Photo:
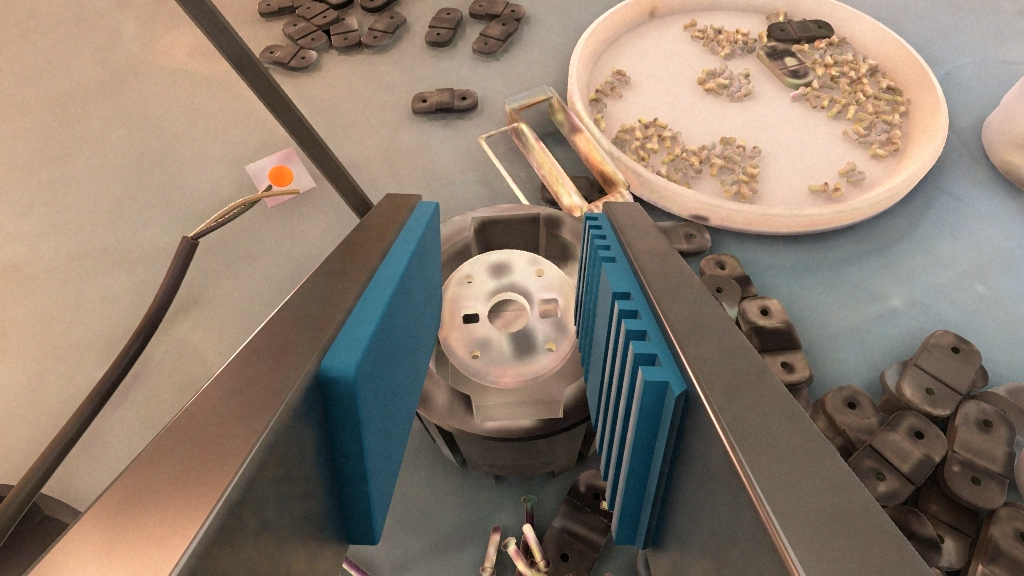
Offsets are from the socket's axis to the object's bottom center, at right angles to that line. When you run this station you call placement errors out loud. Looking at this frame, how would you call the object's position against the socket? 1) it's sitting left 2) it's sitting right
1
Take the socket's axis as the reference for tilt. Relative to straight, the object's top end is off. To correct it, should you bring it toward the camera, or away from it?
away
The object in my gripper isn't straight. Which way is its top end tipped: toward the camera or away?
Toward the camera.
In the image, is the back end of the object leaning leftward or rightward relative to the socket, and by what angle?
Rightward, 3°
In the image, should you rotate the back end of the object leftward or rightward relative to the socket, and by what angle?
Leftward, 3°
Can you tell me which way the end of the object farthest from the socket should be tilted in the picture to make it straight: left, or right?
Left
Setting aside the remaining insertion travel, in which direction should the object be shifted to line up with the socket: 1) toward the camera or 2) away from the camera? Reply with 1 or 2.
2
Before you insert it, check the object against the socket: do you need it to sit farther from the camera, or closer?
Farther
